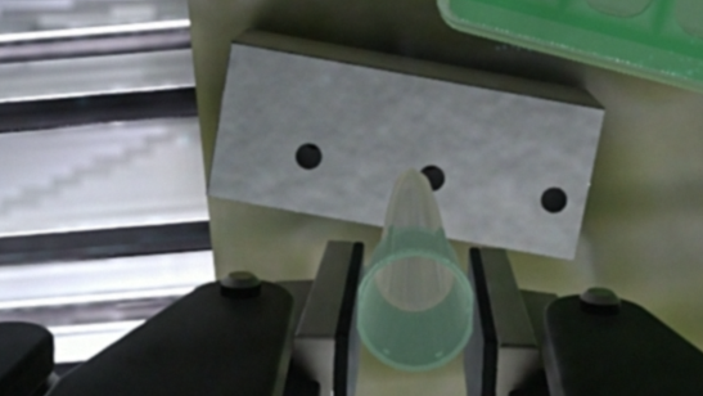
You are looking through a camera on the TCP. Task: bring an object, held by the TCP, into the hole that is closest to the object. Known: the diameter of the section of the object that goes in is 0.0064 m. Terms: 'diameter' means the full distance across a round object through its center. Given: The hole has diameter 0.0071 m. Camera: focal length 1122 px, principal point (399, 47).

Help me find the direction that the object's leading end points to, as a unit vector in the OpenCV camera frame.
[0.01, 0.00, 1.00]
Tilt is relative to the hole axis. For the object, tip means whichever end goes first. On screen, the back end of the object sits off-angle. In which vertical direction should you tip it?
Down
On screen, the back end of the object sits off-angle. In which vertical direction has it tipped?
Up
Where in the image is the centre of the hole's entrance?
(431, 178)
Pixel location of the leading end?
(411, 170)
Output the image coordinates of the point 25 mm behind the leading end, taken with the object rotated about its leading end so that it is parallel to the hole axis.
(412, 195)
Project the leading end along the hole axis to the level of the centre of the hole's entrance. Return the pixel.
(411, 163)
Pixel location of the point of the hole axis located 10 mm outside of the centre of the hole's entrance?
(432, 187)
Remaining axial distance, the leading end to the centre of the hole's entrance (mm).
Unclear when looking along the axis: probably 0 to 15 mm. A side view would settle it.
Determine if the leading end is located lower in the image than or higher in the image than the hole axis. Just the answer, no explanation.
Higher
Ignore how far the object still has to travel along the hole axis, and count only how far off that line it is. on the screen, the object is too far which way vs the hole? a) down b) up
b
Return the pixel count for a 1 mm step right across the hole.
3.8
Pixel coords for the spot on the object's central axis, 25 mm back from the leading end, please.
(412, 183)
